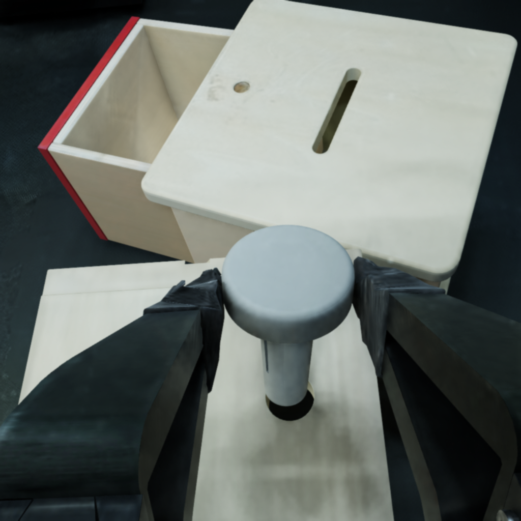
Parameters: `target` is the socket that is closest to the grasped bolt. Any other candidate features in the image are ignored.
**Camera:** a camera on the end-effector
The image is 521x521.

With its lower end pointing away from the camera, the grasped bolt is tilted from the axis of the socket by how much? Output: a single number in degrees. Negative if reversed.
-13.5
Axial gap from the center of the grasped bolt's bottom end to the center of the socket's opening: 10.3 mm

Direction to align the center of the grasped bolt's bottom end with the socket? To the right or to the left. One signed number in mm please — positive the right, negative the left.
0.6
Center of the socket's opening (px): (289, 396)
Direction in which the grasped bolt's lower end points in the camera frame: [0.02, 0.71, 0.71]
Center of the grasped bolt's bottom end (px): (285, 387)

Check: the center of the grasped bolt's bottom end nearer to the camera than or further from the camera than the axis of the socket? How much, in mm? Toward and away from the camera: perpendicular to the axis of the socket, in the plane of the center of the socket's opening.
0.2 mm nearer
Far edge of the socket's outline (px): (284, 373)

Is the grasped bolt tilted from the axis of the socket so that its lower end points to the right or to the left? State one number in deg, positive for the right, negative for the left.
-7.8
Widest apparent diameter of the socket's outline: 49 px
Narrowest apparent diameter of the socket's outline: 48 px
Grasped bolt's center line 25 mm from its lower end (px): (286, 340)
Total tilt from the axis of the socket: 15.6 degrees
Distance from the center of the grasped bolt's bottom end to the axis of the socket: 0.7 mm
